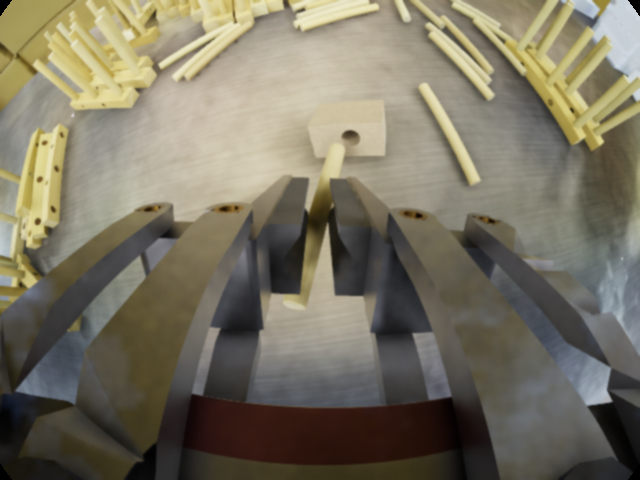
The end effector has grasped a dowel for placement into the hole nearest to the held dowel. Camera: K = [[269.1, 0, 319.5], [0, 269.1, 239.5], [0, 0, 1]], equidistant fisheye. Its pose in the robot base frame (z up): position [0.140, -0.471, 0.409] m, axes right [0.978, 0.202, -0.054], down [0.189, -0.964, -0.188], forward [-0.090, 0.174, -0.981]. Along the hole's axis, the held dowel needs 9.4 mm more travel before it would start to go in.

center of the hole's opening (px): [350, 138]
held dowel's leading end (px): [337, 149]
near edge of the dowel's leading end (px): [338, 142]
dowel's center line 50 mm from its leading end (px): [318, 216]
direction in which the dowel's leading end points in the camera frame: [0.21, -0.83, 0.52]
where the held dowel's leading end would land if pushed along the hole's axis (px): [339, 140]
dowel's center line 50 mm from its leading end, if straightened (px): [319, 212]
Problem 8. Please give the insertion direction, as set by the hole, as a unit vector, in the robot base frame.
[0.00, 0.91, -0.42]
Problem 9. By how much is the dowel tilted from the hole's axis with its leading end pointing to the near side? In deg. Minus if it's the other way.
3.8
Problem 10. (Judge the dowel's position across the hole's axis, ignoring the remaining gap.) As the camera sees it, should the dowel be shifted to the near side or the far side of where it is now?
the near side
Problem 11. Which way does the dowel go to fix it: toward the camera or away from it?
Toward the camera, 4 mm.
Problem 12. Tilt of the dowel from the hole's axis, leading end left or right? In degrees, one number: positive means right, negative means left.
0.1
